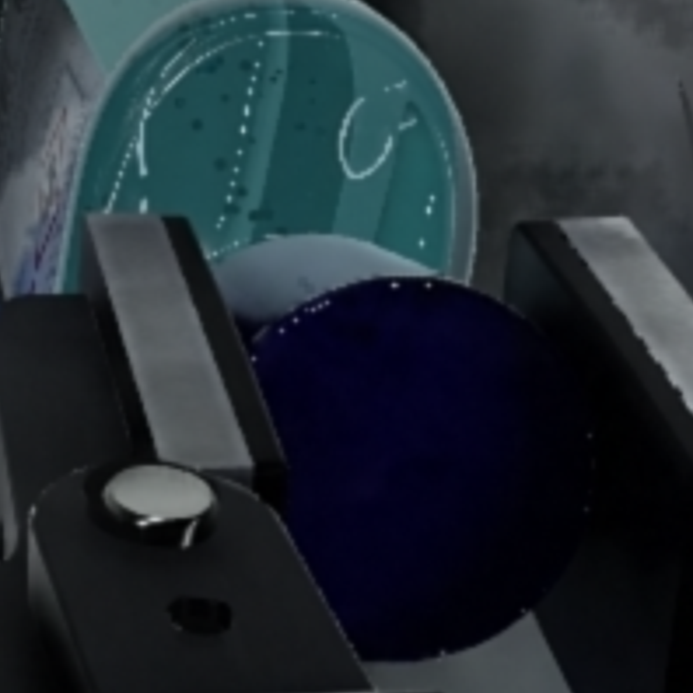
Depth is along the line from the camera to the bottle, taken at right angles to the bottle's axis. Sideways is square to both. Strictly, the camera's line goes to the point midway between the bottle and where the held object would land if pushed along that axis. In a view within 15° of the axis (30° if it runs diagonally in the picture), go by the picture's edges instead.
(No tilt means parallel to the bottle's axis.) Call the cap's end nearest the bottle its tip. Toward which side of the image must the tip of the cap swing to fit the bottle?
Right
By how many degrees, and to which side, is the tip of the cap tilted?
5° to the left
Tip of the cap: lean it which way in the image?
Right
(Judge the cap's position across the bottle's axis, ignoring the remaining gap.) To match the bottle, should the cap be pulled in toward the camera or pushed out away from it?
Pushed out
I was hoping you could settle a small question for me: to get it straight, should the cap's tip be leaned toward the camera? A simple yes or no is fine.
Yes
